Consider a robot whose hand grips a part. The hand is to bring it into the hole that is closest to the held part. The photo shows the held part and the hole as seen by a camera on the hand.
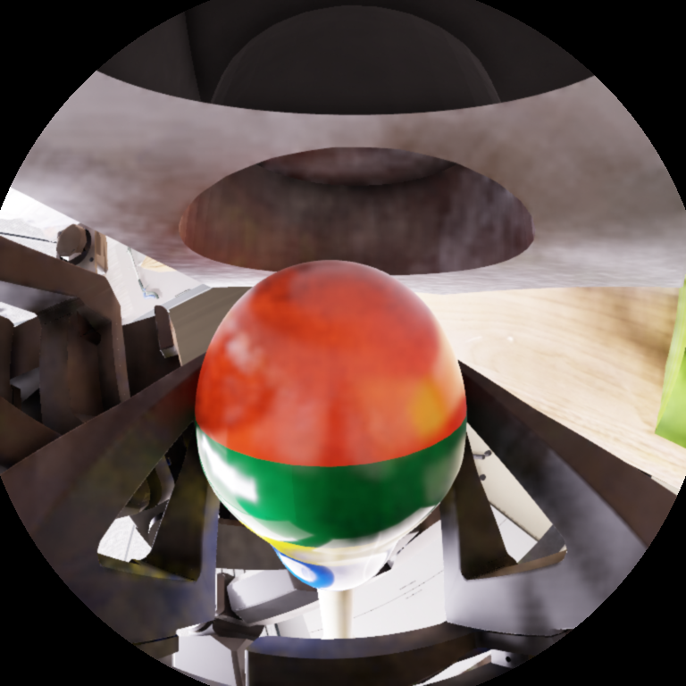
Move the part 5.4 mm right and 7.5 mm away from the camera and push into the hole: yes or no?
No. That move goes the wrong way. Move the part 5.4 mm right and 7.5 mm towards the camera. Then guide it straight in.
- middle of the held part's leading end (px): x=330, y=264
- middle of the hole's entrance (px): x=356, y=250
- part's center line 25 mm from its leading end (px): x=330, y=377
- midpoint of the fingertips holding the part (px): x=332, y=367
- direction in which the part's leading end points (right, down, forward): [0.00, -1.00, -0.08]
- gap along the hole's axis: 1.4 mm
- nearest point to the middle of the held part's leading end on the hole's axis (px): x=356, y=257
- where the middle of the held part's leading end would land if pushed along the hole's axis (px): x=330, y=258
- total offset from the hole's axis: 9.3 mm
